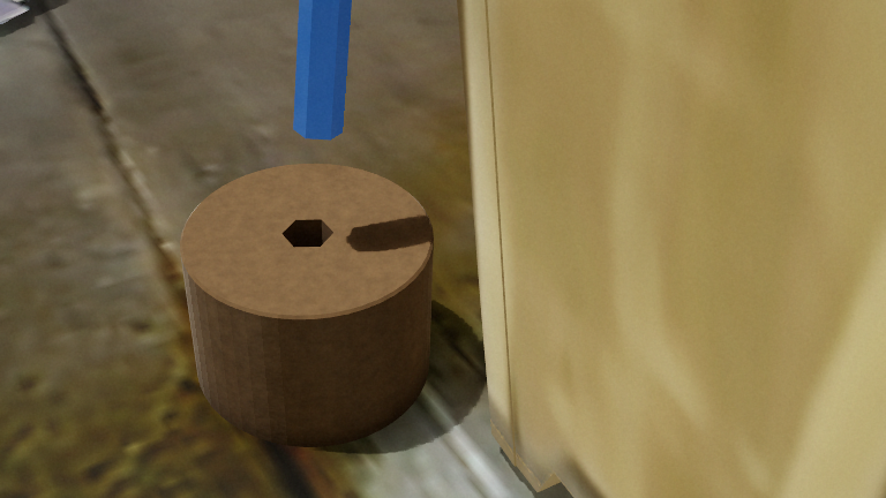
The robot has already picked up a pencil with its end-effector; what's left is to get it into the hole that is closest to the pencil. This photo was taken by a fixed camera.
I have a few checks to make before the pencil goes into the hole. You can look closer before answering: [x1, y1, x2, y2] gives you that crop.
[90, 0, 470, 380]
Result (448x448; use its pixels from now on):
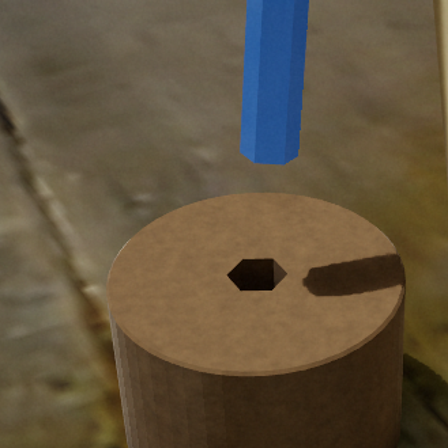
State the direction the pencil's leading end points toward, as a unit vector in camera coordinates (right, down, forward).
[-0.10, 0.88, 0.47]
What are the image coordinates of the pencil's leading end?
(269, 154)
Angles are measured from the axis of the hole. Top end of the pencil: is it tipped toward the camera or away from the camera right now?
away
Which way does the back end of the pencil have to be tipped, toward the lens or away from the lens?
Toward the lens
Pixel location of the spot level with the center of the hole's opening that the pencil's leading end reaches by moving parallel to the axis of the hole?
(274, 277)
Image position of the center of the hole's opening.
(257, 274)
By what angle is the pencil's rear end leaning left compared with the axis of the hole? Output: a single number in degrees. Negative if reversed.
-5.3
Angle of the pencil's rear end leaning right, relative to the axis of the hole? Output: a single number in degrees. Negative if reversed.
5.3
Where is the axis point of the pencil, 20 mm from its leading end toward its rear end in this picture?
(276, 34)
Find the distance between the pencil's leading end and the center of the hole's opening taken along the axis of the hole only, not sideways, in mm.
25 mm
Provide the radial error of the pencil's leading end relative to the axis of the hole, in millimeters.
3 mm
